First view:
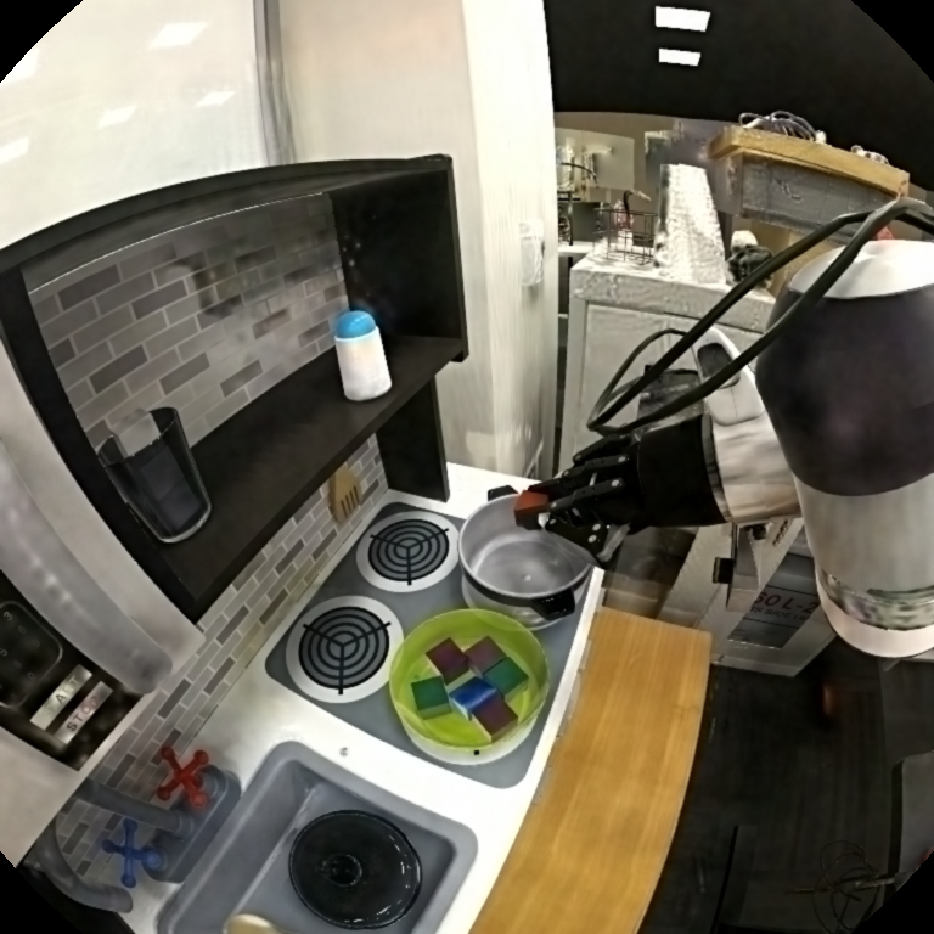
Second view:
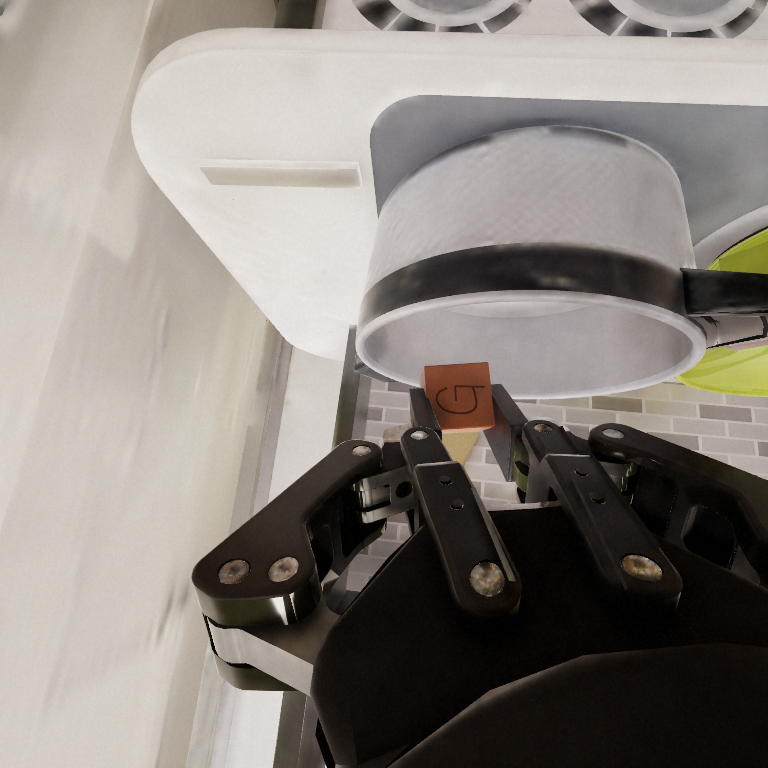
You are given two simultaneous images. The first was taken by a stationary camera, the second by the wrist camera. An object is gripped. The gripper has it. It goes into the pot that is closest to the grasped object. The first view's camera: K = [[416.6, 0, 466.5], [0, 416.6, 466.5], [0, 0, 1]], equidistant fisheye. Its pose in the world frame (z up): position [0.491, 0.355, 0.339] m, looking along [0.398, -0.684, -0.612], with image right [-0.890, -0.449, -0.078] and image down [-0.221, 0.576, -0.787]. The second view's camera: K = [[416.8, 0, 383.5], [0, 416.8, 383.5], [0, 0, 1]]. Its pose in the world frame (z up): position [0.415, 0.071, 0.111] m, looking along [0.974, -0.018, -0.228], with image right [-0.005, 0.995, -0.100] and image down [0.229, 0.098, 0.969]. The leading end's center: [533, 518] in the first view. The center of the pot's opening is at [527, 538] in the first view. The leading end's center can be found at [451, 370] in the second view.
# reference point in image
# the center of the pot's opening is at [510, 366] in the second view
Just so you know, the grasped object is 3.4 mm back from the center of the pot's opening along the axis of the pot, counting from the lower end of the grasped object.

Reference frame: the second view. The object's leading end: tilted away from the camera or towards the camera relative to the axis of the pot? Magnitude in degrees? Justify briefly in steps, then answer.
If it were straight, the object would be seen about 74° from end-on
It's seen about 78° from end-on
Its back end leans 78 - 74 = 4° away from the camera, so its leading end points towards the camera
Answer: Towards, 4°
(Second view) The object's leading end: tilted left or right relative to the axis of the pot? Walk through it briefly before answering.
Leading end at [451, 370]
20 mm back along its center line: [456, 419]
If it were straight, that would be at [448, 419]
The difference has a component of 7.7 px right
At about 2.56 px/mm, that's 7.7 / 2.56 = 3.0 mm
Its back end leans asin(3.0 / 20) = 9° that way, so its leading end points left
Answer: Left
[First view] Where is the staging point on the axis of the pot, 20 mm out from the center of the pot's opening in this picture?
[527, 523]
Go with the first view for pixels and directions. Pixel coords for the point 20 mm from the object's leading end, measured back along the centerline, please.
[531, 505]
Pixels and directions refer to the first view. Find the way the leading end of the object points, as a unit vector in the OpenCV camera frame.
[0.19, 0.69, 0.70]
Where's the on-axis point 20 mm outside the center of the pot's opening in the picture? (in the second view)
[508, 415]
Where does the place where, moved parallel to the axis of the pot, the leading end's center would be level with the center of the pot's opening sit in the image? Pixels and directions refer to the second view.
[451, 362]
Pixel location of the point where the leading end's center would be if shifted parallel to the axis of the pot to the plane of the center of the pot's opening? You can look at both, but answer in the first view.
[532, 521]
